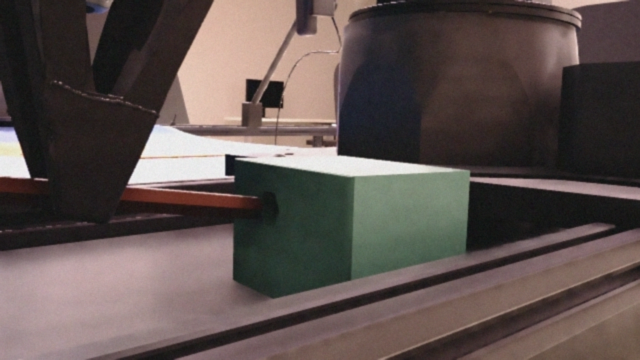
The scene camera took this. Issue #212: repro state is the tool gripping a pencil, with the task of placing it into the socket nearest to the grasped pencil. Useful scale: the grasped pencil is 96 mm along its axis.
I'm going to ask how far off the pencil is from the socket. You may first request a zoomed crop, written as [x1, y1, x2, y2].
[160, 120, 320, 280]
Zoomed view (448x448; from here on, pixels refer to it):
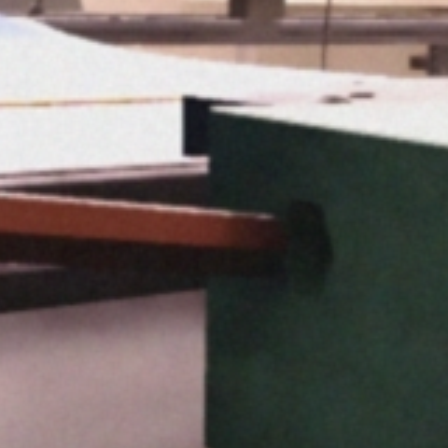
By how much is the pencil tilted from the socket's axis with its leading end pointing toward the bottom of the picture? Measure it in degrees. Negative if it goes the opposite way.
7
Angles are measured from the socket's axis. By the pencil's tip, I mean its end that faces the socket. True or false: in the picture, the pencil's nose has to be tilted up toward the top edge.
True
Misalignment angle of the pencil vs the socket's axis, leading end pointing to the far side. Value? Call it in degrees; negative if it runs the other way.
1
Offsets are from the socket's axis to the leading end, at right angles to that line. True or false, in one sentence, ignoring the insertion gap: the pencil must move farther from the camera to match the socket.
False, it must not move farther from the camera.
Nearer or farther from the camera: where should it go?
nearer
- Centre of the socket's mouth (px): (305, 248)
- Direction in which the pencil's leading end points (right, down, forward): [0.79, 0.09, 0.60]
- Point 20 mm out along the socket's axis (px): (123, 263)
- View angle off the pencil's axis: 58°
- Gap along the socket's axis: 1.4 mm
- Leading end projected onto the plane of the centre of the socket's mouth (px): (282, 245)
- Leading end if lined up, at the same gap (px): (293, 249)
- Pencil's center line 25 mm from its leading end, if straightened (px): (39, 264)
